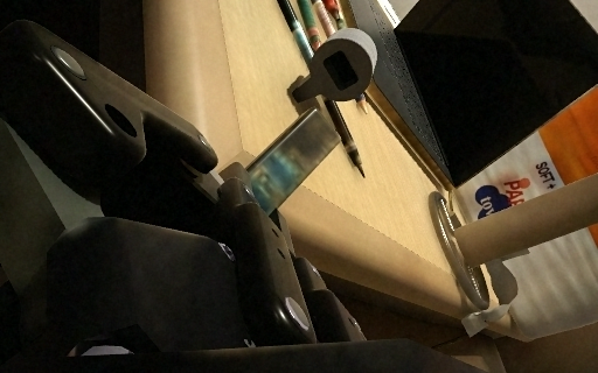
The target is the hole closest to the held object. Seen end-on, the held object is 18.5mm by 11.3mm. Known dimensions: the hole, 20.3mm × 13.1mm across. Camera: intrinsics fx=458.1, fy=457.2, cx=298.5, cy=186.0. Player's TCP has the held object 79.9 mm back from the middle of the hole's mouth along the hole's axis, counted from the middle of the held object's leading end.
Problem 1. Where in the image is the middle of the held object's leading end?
(323, 125)

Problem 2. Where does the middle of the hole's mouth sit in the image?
(340, 71)

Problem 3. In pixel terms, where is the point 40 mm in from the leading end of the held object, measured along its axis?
(262, 187)

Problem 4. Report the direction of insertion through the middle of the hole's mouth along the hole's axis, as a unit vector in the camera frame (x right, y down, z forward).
[0.21, -0.44, 0.88]

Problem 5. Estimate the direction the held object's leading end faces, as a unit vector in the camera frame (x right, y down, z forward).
[0.60, -0.64, 0.48]

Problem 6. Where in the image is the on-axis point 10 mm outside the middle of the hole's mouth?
(338, 75)

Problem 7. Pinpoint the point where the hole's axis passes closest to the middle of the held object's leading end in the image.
(315, 112)

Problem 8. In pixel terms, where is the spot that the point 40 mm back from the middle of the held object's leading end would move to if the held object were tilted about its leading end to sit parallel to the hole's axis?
(304, 163)

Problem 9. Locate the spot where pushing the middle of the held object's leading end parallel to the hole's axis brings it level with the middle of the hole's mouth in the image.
(345, 80)

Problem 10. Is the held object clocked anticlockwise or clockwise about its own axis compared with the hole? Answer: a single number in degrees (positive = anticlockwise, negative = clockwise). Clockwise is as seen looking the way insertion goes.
+9

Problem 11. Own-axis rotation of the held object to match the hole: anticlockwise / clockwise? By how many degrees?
clockwise, 9°

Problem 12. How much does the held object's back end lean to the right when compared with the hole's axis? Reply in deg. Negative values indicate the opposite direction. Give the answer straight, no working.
-26

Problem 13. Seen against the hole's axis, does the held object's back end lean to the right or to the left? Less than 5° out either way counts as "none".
left

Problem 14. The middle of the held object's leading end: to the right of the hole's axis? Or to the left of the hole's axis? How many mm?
right, 3.2 mm

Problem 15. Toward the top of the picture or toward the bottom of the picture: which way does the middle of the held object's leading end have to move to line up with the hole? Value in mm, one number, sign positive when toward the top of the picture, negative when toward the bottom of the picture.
+5.4

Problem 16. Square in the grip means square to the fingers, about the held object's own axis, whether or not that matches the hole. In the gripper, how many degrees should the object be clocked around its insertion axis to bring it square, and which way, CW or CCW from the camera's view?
9° CW

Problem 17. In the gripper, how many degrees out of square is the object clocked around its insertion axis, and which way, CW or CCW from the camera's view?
9° CCW

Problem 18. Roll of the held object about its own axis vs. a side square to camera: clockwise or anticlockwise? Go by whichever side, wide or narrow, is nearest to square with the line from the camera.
clockwise

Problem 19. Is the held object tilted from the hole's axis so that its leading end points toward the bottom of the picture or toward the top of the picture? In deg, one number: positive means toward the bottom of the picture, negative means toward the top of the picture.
-21

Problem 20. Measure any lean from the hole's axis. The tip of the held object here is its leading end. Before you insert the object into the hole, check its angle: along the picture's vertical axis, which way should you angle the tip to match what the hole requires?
Down
